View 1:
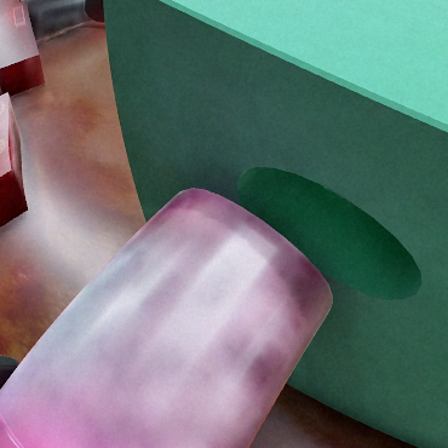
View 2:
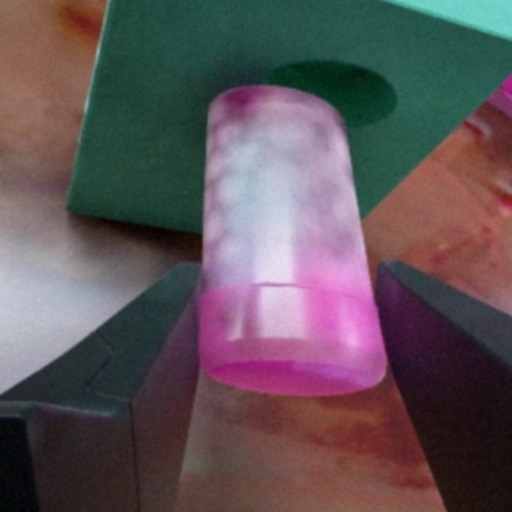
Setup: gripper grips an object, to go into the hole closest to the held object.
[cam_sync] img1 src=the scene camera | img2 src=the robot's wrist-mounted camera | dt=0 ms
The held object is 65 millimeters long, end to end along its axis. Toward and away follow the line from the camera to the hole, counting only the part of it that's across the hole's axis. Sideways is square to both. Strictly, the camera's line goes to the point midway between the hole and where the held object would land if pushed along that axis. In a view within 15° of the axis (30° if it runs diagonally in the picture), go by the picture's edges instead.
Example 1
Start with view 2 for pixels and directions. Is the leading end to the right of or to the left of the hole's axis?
left
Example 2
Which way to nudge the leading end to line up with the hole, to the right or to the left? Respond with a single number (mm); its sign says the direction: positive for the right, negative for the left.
13.4
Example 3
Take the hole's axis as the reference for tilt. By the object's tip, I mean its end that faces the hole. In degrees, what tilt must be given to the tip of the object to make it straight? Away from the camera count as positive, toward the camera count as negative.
+1.6°
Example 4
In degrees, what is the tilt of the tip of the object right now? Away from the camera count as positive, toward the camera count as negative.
-1.6°
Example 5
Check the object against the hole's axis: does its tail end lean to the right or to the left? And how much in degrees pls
1.2° left
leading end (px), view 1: (249, 244)
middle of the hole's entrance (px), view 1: (321, 232)
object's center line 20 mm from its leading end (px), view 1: (179, 330)
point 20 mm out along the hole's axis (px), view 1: (250, 324)
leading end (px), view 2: (279, 113)
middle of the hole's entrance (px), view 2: (332, 93)
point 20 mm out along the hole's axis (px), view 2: (342, 156)
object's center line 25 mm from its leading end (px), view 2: (285, 199)
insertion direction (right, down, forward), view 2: [-0.01, -0.81, 0.59]
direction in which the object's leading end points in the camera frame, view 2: [0.01, -0.82, 0.57]
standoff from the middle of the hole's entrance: 5.0 mm
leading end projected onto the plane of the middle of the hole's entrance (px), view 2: (278, 99)
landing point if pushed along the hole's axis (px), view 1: (266, 225)
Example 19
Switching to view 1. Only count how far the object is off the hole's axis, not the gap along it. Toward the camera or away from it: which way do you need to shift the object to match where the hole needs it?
Toward
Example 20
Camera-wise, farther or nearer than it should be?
Farther
